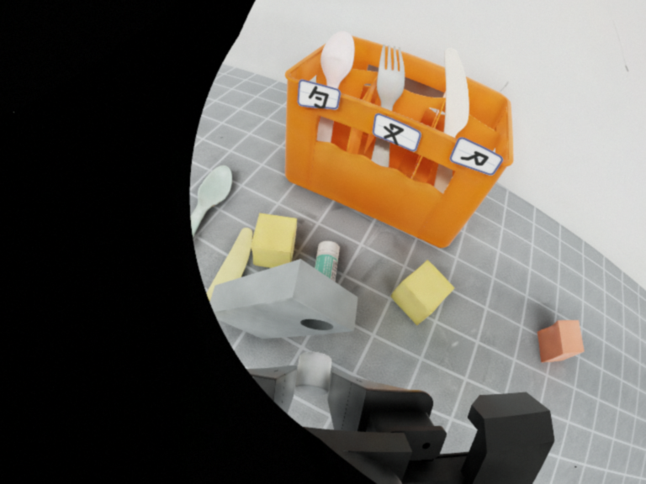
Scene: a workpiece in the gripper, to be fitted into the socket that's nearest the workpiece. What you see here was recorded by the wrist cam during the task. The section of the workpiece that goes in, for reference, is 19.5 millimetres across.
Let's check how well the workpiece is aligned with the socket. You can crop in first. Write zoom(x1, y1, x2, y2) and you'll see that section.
zoom(260, 310, 380, 430)
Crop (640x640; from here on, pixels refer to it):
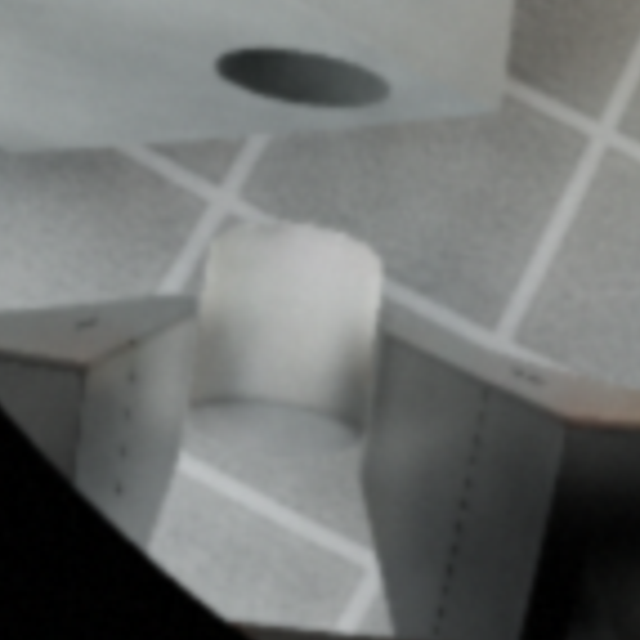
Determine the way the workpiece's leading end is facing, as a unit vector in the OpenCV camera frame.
[0.11, -0.69, 0.72]
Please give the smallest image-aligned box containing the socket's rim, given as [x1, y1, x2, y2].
[214, 48, 391, 107]
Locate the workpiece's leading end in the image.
(296, 259)
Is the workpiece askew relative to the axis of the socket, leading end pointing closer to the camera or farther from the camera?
Farther
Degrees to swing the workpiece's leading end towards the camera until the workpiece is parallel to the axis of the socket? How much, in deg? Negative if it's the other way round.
13
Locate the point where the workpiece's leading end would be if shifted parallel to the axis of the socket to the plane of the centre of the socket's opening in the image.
(325, 83)
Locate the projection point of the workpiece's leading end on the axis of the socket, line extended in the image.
(272, 255)
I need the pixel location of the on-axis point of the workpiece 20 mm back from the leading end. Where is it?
(272, 421)
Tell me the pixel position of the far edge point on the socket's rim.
(298, 104)
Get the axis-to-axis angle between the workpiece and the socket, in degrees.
13°
